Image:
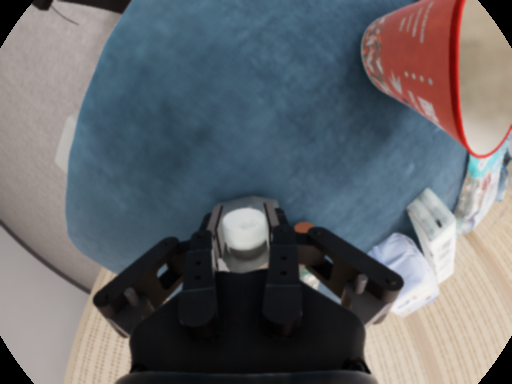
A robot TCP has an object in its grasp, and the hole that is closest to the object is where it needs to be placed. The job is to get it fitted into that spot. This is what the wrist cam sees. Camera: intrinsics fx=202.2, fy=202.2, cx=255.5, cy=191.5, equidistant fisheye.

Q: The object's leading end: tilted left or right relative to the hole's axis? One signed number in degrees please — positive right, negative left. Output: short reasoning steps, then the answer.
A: Leading end at x=245, y=237
10 mm back along its center line: x=244, y=225
If it were straight, that would be at x=243, y=230
The difference has a component of 1.9 px right
At about 1.43 px/mm, that's 1.9 / 1.43 = 1.3 mm
Its back end leans asin(1.3 / 10) = 7° that way, so its leading end points left
Final answer: -7

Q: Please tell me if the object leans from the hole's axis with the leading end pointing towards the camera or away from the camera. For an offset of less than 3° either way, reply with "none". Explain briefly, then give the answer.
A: If it were straight, the object would be seen about 30° from end-on
It's seen about 54° from end-on
Its back end leans 54 - 30 = 24° away from the camera, so its leading end points towards the camera
Final answer: Towards

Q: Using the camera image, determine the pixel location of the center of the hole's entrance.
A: x=246, y=242

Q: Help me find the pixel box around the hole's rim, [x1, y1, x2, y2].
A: [226, 224, 267, 261]

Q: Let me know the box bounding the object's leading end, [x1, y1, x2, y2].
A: [225, 225, 266, 250]

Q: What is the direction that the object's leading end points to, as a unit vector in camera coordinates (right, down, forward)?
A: [0.07, 0.91, 0.40]

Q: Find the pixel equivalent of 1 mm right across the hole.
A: 1.3

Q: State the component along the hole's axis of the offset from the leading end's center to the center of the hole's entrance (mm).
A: 7.4

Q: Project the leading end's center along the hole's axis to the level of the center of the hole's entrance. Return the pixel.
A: x=247, y=241

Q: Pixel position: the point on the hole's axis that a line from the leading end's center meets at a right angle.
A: x=245, y=237
